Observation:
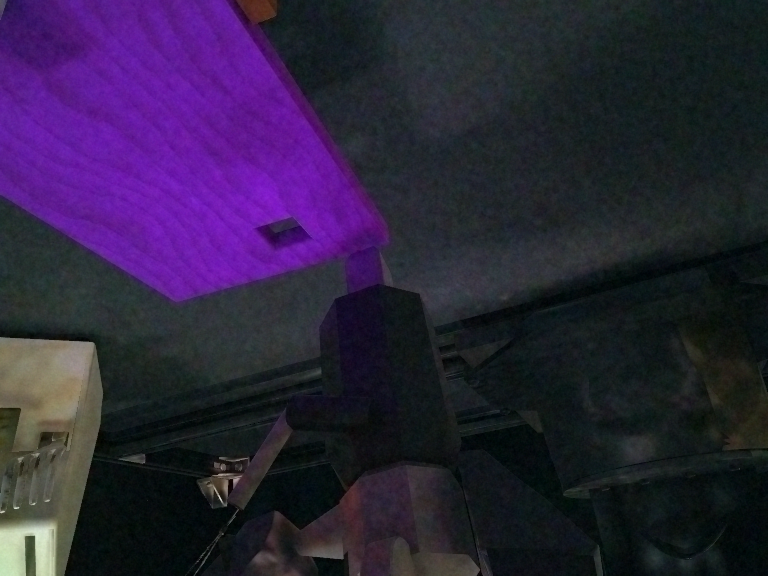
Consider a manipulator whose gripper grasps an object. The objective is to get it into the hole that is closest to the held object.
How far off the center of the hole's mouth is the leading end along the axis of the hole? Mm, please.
6.0 mm
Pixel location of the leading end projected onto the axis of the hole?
x=283, y=253
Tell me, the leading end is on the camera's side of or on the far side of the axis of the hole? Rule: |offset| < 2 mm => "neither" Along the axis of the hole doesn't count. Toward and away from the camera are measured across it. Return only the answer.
far side
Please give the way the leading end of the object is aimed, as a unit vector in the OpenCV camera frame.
[-0.12, -0.71, 0.70]
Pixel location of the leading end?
x=366, y=258
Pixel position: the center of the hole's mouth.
x=283, y=235
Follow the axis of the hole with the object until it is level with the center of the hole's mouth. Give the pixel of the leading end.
x=364, y=240
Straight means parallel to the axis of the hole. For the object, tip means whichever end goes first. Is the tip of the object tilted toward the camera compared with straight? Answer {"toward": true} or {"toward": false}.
{"toward": false}
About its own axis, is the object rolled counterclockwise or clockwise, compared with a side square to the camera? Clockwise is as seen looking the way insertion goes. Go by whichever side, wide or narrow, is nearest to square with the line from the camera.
counterclockwise
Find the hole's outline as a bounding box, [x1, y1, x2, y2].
[253, 218, 312, 250]
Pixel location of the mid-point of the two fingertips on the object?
x=380, y=488
